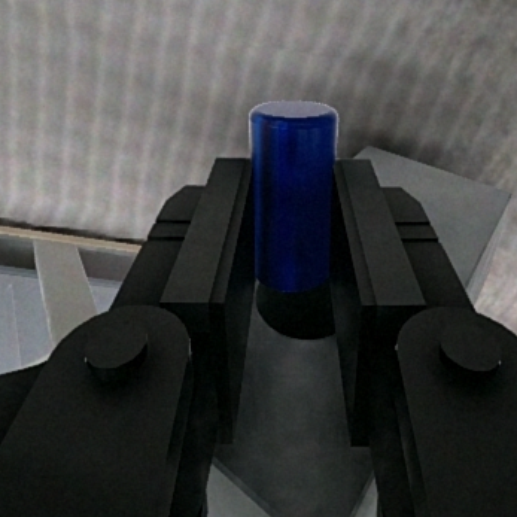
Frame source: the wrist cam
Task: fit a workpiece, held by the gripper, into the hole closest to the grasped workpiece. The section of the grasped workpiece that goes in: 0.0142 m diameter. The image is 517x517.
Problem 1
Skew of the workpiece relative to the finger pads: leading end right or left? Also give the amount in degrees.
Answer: 0 deg

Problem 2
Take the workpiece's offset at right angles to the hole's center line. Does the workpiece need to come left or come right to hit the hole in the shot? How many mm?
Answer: Right, 2.9 mm

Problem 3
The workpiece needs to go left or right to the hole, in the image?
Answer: Right

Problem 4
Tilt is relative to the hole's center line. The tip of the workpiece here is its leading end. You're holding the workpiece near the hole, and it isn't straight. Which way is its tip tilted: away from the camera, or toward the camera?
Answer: toward

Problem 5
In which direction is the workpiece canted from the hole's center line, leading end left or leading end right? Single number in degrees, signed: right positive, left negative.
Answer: 1

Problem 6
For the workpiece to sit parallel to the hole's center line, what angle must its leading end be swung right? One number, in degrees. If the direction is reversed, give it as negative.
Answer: -1
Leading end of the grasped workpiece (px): x=291, y=269
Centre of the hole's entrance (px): x=305, y=296
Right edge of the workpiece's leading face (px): x=330, y=270
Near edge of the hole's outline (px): x=304, y=339
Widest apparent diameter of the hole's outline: 101 px
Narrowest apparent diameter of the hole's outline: 79 px
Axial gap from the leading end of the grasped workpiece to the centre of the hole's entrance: 7.1 mm
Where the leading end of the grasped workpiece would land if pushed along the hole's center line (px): x=290, y=297
